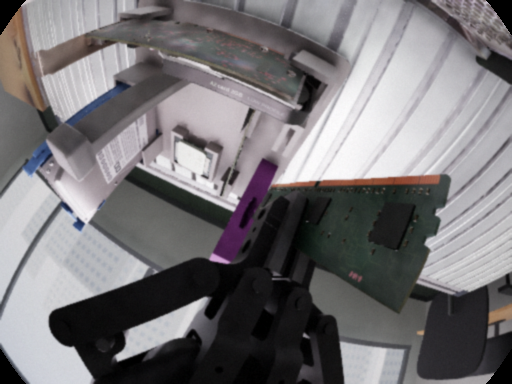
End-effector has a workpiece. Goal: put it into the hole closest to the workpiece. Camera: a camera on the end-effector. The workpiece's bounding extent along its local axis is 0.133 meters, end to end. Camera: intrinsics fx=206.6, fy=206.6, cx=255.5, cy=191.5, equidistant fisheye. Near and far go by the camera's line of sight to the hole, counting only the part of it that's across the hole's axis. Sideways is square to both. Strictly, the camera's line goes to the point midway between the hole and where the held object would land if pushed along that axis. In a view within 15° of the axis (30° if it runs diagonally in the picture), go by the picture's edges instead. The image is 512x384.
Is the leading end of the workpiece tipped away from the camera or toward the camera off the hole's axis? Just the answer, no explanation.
Away

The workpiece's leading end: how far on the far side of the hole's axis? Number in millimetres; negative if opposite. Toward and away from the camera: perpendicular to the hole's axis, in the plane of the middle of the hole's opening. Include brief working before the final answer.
Leading end at (262, 201), hole at (248, 212)
Gap along the axis ≈ 26.9 mm
Pushed straight in, it lands at (252, 216)
Its miss has a component of 1.8 px toward the camera
Scale that way ≈ 0.97 px/mm
Offset = 1.8 / 0.97 = 1.9 mm
=> -1.9

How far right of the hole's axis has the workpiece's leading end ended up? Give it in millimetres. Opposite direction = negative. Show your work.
Leading end at (262, 201), hole at (248, 212)
Gap along the axis ≈ 26.9 mm
Pushed straight in, it lands at (252, 216)
Its miss has a component of 4.9 px right
Scale that way ≈ 1.14 px/mm
Offset = 4.9 / 1.14 = 4.3 mm
=> 4.3

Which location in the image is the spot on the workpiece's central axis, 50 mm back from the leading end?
(285, 206)

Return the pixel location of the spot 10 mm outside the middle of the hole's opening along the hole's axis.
(252, 206)

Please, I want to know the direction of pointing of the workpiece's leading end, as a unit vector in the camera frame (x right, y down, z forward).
[-0.22, -0.01, 0.98]

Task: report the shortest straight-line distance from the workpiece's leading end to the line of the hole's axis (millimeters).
4.7 mm
